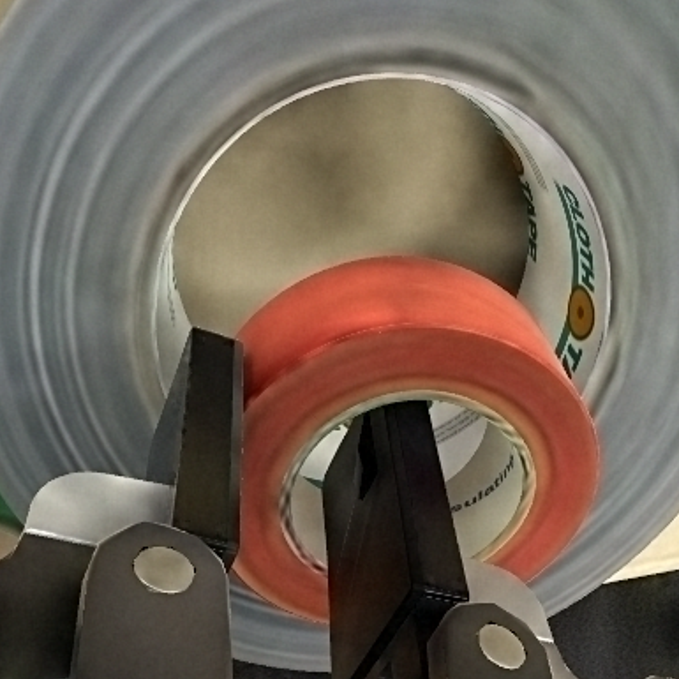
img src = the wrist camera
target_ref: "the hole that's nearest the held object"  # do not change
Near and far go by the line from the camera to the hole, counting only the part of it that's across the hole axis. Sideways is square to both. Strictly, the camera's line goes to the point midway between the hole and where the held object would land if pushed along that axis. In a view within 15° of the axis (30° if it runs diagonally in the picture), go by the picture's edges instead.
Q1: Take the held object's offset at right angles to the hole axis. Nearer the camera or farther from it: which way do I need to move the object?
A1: Nearer the camera.

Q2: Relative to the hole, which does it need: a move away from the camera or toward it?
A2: toward

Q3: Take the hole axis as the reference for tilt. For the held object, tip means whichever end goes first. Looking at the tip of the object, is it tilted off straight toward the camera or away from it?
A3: Toward

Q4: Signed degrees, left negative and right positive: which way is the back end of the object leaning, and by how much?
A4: -6°

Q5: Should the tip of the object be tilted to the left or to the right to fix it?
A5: The tip should be tilted to the left.

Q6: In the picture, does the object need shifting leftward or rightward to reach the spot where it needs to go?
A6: It needs shifting rightward.

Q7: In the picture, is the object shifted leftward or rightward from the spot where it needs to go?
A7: It's shifted leftward.
